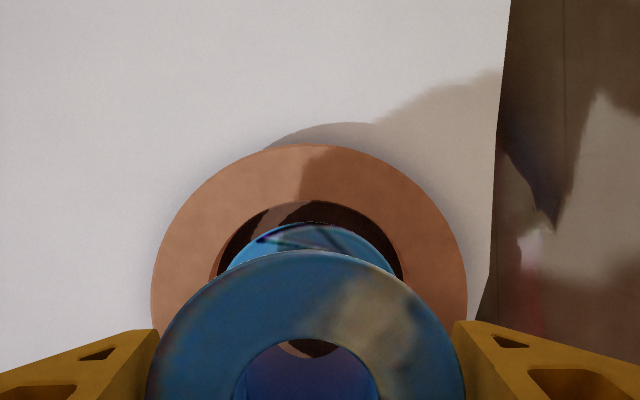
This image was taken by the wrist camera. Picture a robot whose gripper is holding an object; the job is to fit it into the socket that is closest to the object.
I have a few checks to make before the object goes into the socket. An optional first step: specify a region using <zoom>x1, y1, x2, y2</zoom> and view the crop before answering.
<zoom>180, 50, 530, 400</zoom>
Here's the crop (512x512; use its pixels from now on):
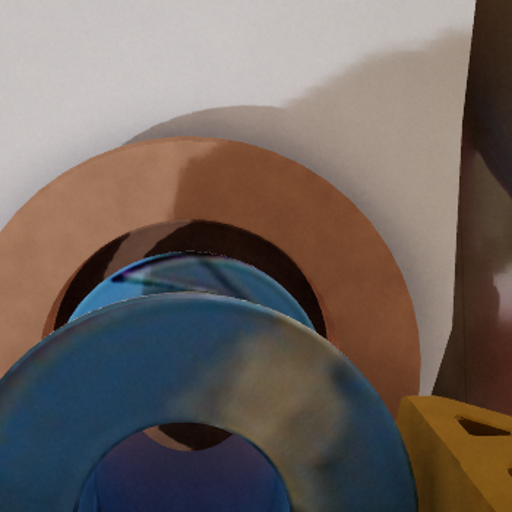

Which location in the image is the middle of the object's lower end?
(189,389)

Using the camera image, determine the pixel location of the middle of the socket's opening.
(189,370)

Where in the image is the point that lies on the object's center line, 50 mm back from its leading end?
(185,500)

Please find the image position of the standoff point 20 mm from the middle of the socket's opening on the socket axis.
(189,403)

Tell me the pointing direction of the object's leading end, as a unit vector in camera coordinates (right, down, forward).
[-0.01, -0.03, 1.00]

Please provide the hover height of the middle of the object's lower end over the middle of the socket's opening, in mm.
1.9 mm

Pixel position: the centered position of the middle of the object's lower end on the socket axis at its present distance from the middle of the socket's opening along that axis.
(189,373)

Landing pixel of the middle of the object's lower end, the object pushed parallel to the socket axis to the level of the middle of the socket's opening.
(189,386)

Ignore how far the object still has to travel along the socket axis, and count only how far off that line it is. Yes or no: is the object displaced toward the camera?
No

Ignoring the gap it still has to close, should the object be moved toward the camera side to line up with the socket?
Yes

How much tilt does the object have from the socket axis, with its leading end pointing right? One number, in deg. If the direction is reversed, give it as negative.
0

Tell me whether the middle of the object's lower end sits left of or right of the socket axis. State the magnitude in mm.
0.0 mm

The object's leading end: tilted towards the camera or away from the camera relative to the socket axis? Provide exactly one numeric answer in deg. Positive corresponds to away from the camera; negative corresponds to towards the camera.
2
